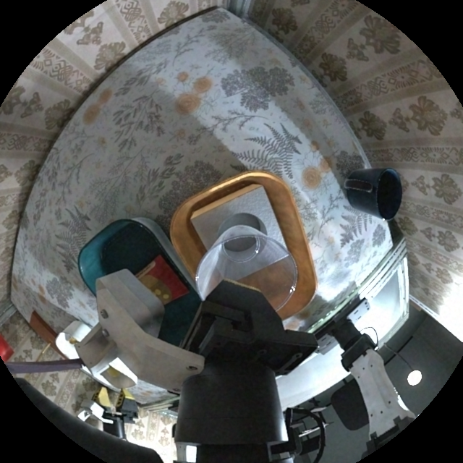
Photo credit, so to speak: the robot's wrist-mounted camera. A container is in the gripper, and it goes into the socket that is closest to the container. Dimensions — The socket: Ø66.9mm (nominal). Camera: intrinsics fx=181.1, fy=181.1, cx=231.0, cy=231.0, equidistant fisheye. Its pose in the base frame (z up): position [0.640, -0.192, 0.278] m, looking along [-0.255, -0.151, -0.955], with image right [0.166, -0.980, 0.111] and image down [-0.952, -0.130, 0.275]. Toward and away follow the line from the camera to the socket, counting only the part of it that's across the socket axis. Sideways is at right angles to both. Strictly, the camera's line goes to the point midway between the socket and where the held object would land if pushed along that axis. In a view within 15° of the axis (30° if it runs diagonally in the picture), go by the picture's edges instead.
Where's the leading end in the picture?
(240,244)
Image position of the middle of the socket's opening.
(242,238)
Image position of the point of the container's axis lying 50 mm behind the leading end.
(243,260)
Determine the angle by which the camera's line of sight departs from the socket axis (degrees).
20.7°
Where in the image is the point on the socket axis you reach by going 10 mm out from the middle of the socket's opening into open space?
(243,240)
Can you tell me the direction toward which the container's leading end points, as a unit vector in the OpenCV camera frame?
[-0.01, -0.26, 0.97]
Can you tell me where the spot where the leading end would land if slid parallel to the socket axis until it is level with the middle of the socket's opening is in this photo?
(239,243)
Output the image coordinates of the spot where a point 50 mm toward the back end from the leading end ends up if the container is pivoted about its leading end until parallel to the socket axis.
(248,261)
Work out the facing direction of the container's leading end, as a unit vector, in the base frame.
[0.00, -0.10, -1.00]
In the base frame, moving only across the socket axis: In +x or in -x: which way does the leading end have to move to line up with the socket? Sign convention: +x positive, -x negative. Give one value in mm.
+7
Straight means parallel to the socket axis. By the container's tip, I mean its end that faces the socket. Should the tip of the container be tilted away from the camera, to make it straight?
No
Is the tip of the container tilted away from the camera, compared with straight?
Yes
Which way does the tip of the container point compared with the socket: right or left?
Right
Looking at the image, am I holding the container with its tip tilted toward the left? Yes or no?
No
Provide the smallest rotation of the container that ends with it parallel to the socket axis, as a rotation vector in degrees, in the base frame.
[6, 0, 0]
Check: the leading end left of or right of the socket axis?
left
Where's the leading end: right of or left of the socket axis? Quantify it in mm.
left, 6 mm
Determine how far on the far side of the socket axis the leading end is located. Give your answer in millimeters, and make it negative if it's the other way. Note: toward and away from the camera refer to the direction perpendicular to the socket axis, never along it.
+4
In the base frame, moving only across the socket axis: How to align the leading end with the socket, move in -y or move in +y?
-y
